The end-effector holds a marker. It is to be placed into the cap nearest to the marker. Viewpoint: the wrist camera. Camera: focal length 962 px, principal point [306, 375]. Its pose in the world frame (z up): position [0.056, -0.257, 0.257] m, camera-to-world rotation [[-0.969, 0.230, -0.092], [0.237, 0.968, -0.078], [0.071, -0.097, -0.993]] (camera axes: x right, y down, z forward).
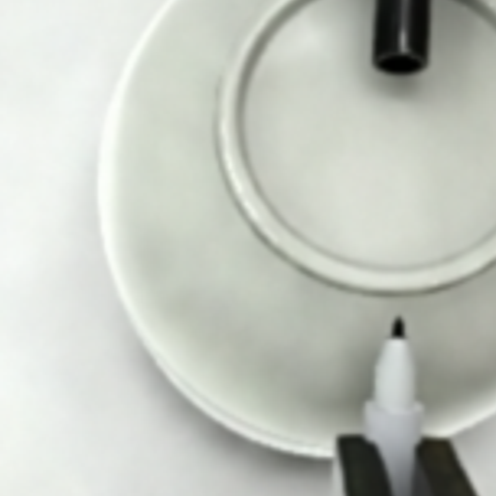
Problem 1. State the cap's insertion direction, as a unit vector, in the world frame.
[-0.29, -0.96, 0.01]
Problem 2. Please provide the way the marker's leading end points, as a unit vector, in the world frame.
[-0.23, -0.92, 0.33]
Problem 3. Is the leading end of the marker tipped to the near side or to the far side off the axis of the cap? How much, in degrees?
Near side, 19°
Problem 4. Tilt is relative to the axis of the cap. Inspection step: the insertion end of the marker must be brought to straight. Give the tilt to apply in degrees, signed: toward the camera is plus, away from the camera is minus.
-19°
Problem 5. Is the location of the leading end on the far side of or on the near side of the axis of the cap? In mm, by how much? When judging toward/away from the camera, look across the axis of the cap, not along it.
Far side, 0.3 mm
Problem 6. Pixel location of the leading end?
[399, 314]
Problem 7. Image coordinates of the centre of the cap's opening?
[399, 64]
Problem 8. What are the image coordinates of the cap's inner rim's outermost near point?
[400, 55]
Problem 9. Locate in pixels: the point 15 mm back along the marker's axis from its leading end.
[394, 399]
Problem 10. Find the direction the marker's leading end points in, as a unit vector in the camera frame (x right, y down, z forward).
[0.03, -0.97, -0.23]
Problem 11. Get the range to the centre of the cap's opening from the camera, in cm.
17.7 cm
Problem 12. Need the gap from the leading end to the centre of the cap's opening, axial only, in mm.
44.2 mm
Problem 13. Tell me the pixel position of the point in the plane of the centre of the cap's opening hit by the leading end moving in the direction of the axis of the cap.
[411, 65]
